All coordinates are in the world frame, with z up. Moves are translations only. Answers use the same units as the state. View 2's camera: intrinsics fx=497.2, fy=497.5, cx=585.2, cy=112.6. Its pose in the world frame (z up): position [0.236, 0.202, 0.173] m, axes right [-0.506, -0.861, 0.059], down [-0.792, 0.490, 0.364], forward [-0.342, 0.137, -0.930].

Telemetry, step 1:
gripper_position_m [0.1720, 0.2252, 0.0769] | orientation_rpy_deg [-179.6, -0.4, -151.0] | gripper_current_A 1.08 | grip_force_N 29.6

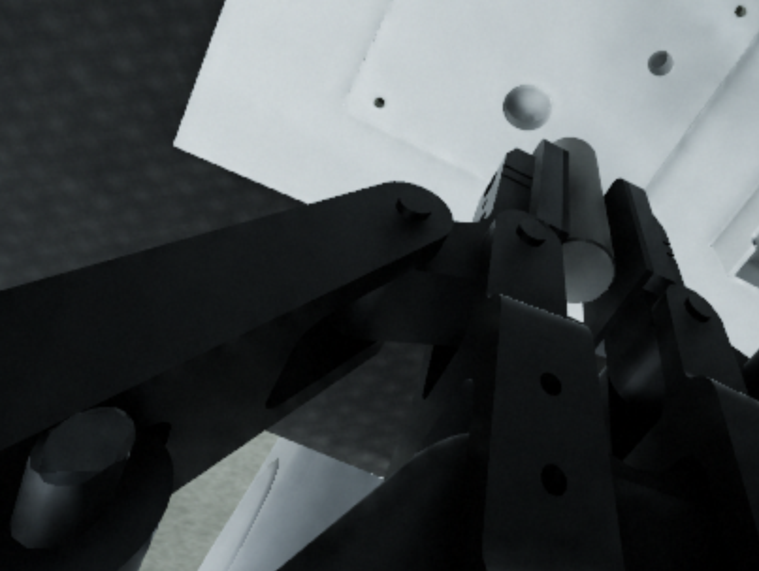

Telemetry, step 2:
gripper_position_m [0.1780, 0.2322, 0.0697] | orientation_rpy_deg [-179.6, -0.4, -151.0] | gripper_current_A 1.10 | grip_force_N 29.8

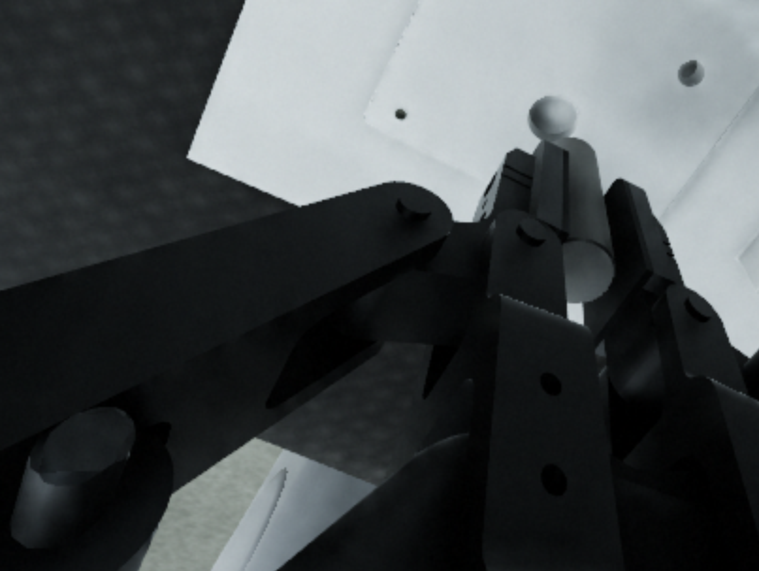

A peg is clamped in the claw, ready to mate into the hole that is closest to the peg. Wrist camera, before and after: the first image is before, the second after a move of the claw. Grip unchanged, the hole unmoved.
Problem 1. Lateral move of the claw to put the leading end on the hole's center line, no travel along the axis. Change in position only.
[0.0038, 0.0031, 0.0000]
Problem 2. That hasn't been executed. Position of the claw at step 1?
[0.1720, 0.2252, 0.0769]
